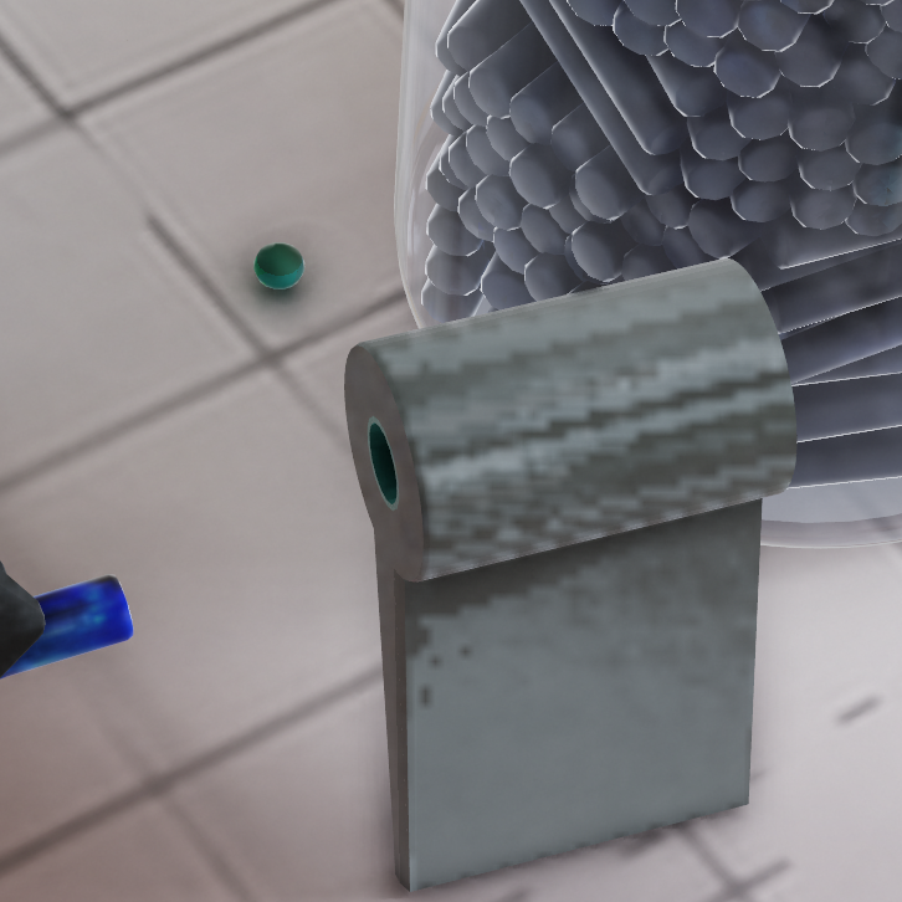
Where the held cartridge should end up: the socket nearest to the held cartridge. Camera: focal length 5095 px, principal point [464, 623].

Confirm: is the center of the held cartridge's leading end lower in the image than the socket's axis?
Yes
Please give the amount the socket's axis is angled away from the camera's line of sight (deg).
76 degrees
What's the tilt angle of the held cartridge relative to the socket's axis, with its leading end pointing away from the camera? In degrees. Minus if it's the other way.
-5
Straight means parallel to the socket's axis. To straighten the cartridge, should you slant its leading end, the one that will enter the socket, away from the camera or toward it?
away
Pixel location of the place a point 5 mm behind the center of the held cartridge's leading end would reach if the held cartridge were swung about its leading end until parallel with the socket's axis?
[80, 615]
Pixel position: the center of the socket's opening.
[383, 463]
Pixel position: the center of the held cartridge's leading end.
[125, 604]
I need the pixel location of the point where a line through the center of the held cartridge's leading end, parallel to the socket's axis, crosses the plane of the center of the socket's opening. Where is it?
[394, 540]
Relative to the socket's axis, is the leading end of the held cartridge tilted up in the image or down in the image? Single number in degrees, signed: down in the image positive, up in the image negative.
-3
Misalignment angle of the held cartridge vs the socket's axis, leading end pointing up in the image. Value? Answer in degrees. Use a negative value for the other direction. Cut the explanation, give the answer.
3
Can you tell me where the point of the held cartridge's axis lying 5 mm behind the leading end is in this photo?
[80, 618]
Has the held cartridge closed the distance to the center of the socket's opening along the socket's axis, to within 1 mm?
No
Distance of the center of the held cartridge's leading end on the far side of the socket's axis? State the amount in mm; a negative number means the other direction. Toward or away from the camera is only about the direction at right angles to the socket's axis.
3.1
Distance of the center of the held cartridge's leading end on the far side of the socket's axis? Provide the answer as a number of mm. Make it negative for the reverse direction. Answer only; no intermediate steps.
3.1
